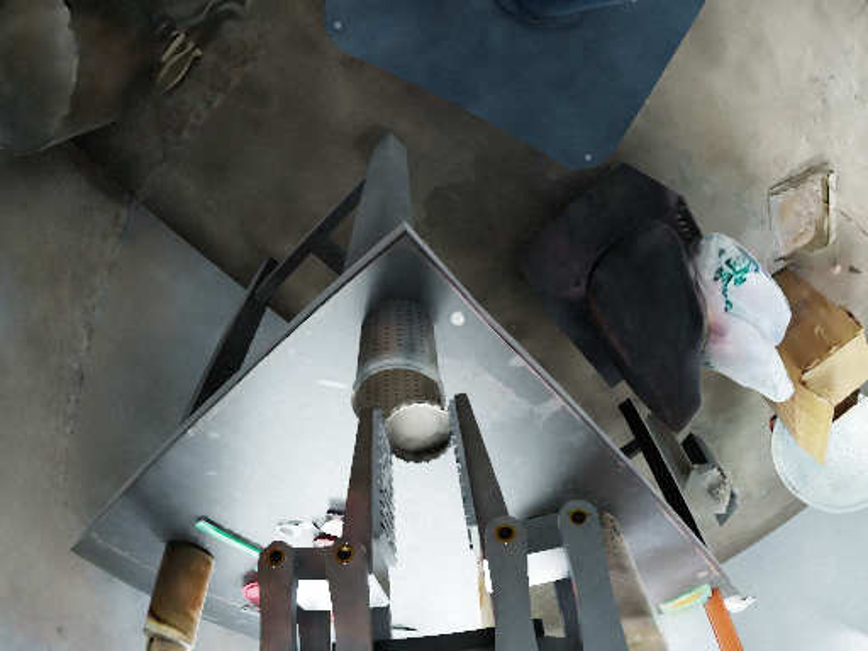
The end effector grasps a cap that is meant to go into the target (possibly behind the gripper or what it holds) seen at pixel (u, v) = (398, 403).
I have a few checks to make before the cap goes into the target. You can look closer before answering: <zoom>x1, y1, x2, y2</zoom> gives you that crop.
<zoom>310, 310, 510, 510</zoom>
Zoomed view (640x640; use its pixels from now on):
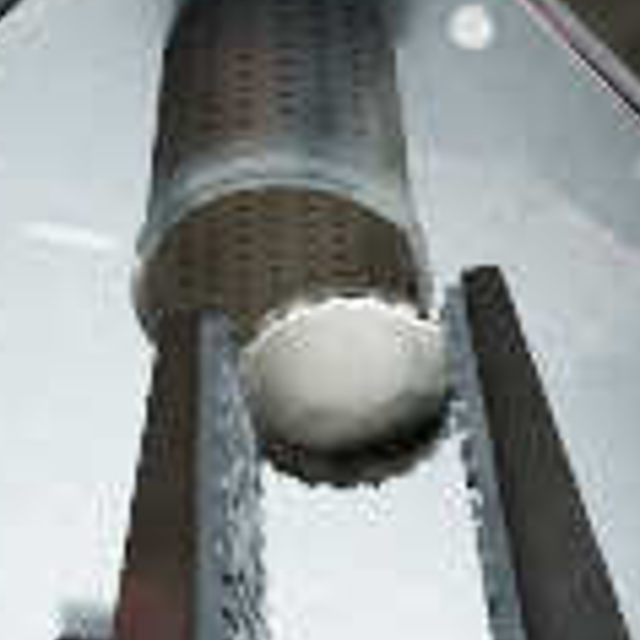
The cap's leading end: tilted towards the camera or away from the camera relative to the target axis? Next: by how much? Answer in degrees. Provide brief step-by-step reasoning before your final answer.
If it were straight, the cap would be seen about 46° from end-on
It's seen about 38° from end-on
Its back end leans 46 - 38 = 8° towards the camera, so its leading end points away from the camera
=> away, 8°
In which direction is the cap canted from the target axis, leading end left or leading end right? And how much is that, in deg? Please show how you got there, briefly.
Leading end at x=346, y=367
10 mm back along its center line: x=349, y=420
If it were straight, that would be at x=350, y=430
The difference has a component of 0.5 px left
At about 8.76 px/mm, that's 0.5 / 8.76 = 0.1 mm
Its back end leans asin(0.1 / 10) = 1° that way, so its leading end points right
=> right, 1°
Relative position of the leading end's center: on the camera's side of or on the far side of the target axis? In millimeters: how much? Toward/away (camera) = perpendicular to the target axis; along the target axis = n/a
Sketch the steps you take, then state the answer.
Leading end at x=346, y=367, target at x=281, y=299
Gap along the axis ≈ 10.8 mm
Pushed straight in, it lands at x=342, y=305
Its miss has a component of 8.0 px away from the camera
Scale that way ≈ 5.78 px/mm
Offset = 8.0 / 5.78 = 1.4 mm
=> far side, 1.4 mm
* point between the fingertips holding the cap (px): x=346, y=377
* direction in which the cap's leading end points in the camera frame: [-0.07, -0.42, 0.90]
